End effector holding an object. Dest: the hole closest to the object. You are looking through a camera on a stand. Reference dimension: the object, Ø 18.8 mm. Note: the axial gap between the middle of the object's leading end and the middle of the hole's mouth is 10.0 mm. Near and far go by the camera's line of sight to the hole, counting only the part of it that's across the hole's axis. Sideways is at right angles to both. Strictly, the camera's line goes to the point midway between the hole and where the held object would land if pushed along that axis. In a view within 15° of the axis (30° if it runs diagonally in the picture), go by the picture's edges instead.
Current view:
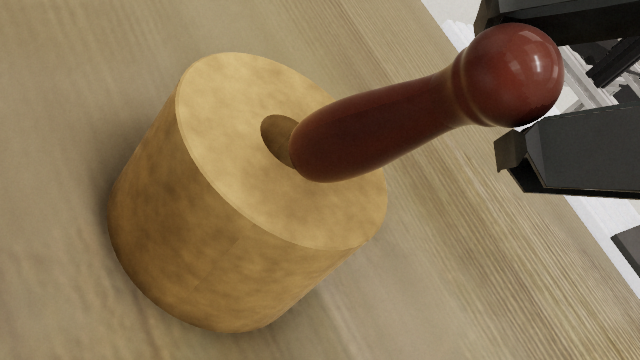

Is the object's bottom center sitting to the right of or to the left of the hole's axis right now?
right
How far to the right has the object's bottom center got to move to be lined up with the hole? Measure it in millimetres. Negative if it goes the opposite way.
-6.3
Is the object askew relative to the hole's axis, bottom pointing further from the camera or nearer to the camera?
further
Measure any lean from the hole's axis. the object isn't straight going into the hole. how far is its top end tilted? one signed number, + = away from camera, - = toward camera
-23.1°
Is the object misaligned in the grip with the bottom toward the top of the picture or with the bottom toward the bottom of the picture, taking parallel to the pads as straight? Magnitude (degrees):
down, 2.6 degrees
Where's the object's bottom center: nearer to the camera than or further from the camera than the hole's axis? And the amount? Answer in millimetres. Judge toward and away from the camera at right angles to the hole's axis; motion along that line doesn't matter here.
nearer, 10.3 mm
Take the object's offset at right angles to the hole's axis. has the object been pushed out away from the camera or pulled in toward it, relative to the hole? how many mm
pulled in toward the camera, 10.3 mm
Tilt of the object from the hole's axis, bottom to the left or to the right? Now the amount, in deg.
left, 14.3 degrees
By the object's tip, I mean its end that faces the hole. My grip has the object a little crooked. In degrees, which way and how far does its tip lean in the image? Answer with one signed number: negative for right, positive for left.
14.3°
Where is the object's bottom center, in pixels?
(314, 151)
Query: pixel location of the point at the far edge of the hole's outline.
(305, 127)
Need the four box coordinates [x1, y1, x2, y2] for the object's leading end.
[286, 120, 341, 183]
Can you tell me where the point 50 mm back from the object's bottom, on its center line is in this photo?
(454, 97)
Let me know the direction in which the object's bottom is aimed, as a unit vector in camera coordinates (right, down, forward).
[-0.55, 0.17, 0.82]
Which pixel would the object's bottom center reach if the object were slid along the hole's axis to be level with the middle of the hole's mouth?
(293, 174)
